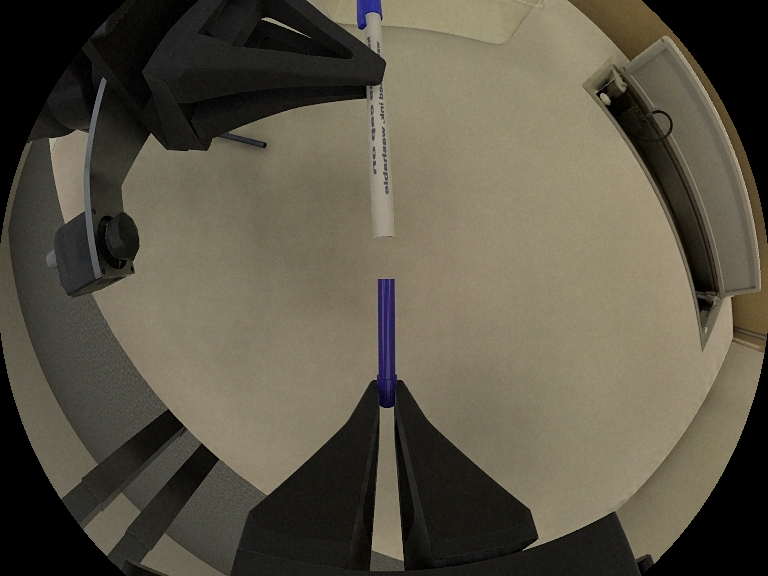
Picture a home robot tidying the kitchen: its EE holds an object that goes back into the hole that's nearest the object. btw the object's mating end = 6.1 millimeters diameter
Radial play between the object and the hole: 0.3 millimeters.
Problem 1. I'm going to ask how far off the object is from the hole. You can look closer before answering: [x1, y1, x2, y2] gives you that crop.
[280, 180, 470, 370]
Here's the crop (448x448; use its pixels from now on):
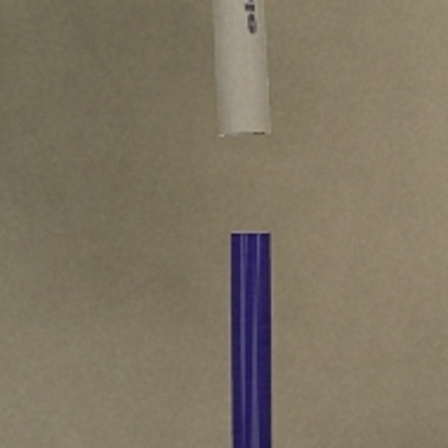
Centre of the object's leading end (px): [250, 232]
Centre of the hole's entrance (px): [244, 134]
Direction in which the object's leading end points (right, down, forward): [-0.01, -1.00, -0.09]
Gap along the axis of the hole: 15.1 mm
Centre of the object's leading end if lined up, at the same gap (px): [249, 229]
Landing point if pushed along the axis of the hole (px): [245, 130]
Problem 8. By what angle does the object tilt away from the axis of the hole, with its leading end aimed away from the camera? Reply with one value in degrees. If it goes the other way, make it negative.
1.4
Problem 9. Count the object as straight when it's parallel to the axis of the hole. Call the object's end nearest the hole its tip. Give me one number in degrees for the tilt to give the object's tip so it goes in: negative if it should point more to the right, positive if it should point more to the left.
+2.2°
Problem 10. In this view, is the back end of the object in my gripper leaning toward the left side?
Yes
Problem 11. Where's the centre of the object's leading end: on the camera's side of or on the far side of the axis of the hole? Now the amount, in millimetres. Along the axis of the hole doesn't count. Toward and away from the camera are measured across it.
Unclear from this view: probably between 14.0 mm to the camera's side and 6.0 mm to the far side. I'd look again from closer, or from another side.
